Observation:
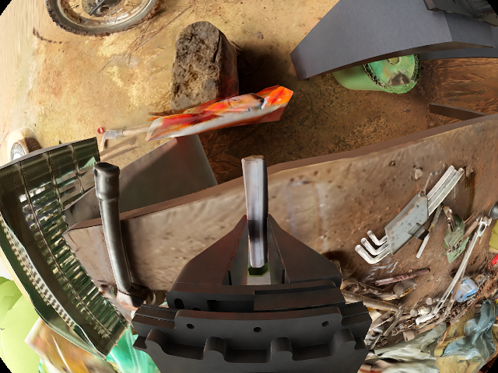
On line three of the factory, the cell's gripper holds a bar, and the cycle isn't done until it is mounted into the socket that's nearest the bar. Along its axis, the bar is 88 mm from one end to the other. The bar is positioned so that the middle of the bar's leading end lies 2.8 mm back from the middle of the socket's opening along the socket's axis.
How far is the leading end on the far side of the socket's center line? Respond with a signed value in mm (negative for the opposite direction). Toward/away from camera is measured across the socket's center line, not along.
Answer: 3.4
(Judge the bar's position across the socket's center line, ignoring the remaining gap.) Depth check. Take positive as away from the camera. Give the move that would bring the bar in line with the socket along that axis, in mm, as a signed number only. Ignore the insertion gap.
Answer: -3.4
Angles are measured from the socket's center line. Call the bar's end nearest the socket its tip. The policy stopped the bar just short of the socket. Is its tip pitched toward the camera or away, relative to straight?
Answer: Its tip is pitched away from the camera.
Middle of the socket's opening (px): (259, 268)
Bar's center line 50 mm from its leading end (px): (256, 213)
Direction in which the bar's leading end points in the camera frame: [0.06, 0.88, 0.46]
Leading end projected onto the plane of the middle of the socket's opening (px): (259, 265)
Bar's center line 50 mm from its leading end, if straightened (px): (257, 210)
